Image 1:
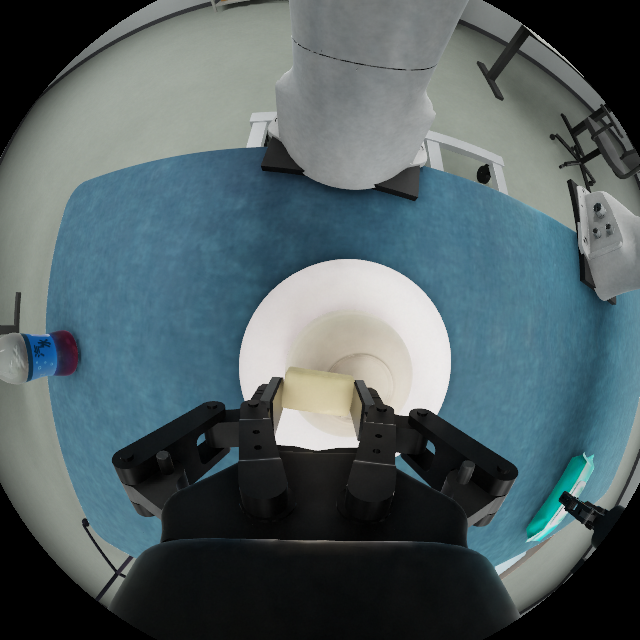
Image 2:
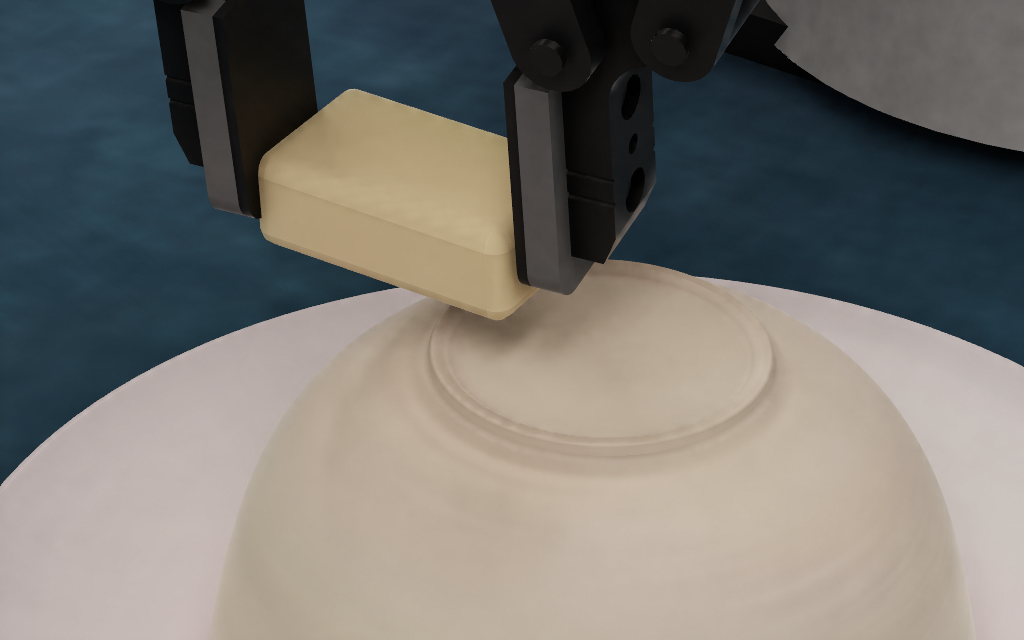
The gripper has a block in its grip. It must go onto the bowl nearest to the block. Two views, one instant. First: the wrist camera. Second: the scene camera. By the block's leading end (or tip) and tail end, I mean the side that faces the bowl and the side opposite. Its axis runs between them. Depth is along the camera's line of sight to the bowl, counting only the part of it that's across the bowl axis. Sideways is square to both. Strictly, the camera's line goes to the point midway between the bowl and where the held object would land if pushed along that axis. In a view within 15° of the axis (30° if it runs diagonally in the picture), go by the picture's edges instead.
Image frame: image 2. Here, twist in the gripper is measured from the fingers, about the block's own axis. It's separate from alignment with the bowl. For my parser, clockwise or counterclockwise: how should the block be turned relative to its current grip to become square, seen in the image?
counterclockwise
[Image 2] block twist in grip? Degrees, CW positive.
+7°
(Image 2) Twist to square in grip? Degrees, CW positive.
-7°
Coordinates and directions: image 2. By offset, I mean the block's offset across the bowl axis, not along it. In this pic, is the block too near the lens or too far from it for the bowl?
Too far
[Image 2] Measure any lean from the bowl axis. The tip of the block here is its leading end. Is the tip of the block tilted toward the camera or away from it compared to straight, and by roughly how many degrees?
Away from the camera, 4°
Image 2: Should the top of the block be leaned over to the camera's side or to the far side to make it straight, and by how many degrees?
To the far side, 4 degrees.
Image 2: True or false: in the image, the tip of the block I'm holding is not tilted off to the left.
True
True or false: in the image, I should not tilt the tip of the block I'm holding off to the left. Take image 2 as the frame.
False
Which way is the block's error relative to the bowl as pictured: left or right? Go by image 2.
Left
